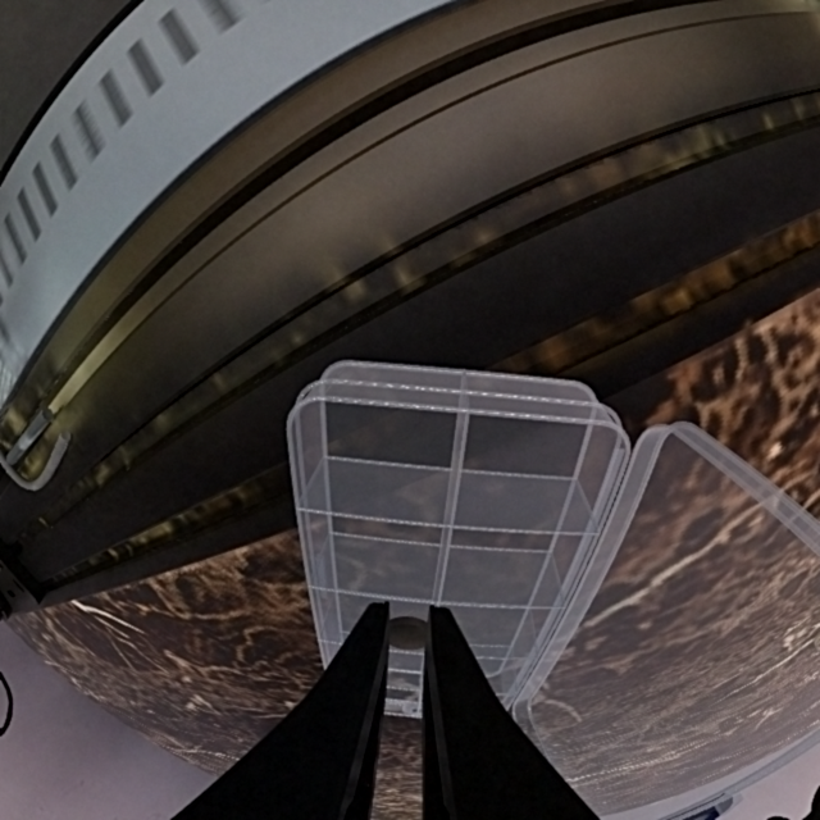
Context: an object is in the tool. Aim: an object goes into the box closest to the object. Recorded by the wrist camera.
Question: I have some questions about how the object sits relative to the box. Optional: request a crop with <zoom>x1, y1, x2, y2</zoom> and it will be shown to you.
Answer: <zoom>270, 400, 620, 750</zoom>
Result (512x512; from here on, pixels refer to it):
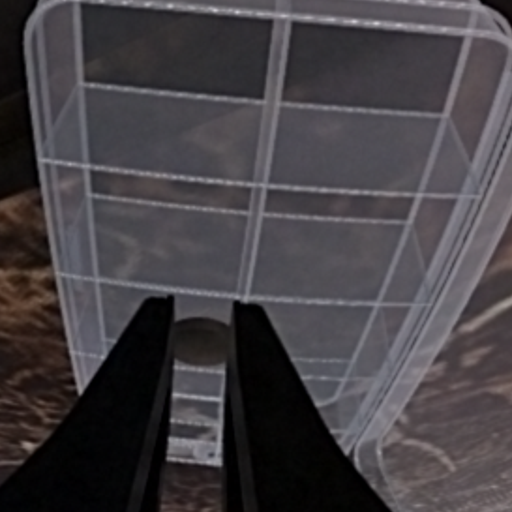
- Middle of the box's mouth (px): [150, 329]
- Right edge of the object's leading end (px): [237, 334]
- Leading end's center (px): [202, 331]
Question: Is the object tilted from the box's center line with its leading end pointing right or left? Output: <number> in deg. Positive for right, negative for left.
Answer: -2
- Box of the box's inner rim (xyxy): [59, 274, 243, 372]
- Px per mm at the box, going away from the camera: 3.1
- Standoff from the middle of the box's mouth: 1 mm
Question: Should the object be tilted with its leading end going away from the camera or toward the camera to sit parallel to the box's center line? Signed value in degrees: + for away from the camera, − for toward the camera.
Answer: 0
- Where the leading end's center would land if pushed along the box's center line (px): [202, 327]
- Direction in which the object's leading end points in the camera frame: [0.07, -0.44, 0.89]
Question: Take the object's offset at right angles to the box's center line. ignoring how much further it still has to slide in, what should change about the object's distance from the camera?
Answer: make it farther
